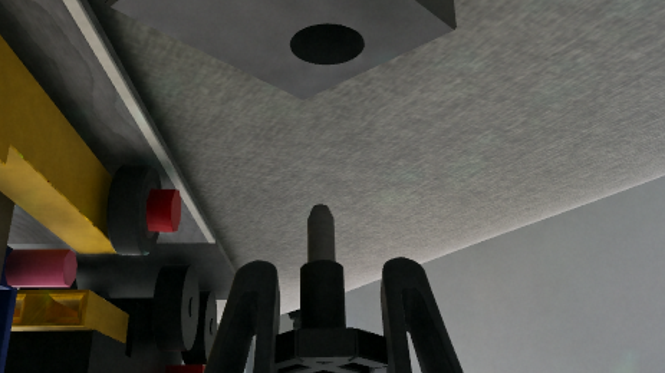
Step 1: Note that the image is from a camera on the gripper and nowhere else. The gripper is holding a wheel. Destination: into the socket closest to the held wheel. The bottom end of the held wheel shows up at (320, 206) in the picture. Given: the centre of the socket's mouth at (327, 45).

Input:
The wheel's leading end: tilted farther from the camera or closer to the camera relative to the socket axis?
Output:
Farther
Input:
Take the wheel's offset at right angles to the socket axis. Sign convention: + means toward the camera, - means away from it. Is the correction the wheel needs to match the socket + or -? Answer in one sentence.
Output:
The correction is +.
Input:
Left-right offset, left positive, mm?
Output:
1.6 mm
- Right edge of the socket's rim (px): (364, 44)
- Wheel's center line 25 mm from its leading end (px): (323, 355)
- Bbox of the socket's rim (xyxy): [289, 23, 364, 64]
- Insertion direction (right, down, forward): [-0.02, -0.93, 0.38]
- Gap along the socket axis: 26.1 mm
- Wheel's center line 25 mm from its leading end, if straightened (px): (322, 359)
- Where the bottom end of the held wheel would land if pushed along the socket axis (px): (318, 72)
